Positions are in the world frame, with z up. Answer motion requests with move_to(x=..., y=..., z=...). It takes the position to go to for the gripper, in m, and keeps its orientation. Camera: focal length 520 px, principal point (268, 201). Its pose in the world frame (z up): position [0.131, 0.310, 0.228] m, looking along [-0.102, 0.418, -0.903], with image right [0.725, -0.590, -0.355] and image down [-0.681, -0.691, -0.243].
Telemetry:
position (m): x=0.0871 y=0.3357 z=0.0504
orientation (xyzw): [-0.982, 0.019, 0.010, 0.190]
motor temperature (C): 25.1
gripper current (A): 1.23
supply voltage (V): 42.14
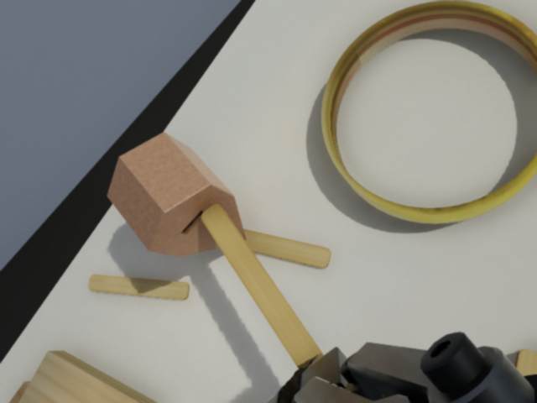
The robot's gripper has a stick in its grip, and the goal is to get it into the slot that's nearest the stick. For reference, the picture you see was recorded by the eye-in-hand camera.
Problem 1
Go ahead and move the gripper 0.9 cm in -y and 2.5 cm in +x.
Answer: move_to(x=0.1121, y=0.3267, z=0.0504)
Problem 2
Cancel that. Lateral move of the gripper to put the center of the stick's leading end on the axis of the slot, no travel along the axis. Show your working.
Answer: Now at x=0.0871 y=0.3357 z=0.0504
Move by x=-0.0083 y=-0.0004 z=-0.0001
x: 0.0871 - 0.0083 = 0.0788
y: 0.3357 - 0.0004 = 0.3353
z: 0.0504 - 0.0001 = 0.0503
Final answer: move_to(x=0.0788, y=0.3353, z=0.0503)
